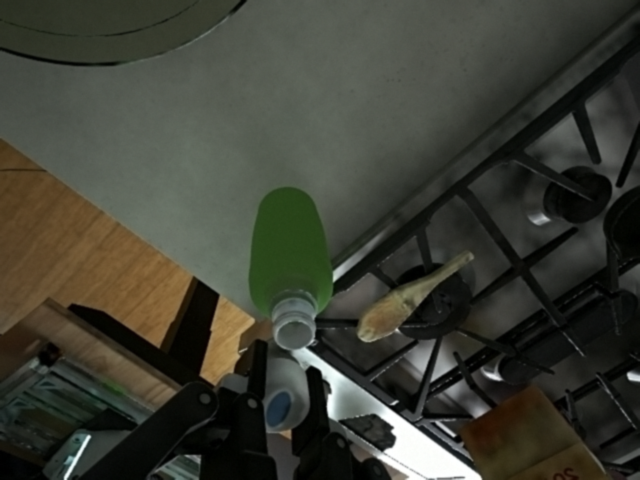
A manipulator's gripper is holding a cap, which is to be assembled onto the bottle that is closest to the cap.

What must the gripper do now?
Swing the cap's tail end 2.5 degrees left and 8.0 degrees to the far side, pivoting on its leading end. Shift the cap 10.1 mm right and 6.8 mm to the far side. Then slide it straight on.
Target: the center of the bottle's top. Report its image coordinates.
(294, 335)
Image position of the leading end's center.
(277, 382)
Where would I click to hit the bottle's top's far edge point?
(294, 350)
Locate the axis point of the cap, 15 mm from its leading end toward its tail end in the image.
(278, 406)
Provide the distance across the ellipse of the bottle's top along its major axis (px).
41 px
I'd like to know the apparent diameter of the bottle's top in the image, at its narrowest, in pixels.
31 px
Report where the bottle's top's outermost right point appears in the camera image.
(315, 334)
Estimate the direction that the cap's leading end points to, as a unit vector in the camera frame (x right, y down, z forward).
[-0.15, -0.32, 0.94]
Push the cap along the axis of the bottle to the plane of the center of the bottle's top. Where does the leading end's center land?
(278, 327)
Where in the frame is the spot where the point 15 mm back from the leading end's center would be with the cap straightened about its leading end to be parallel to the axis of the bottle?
(276, 409)
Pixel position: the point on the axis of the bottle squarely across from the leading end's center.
(297, 390)
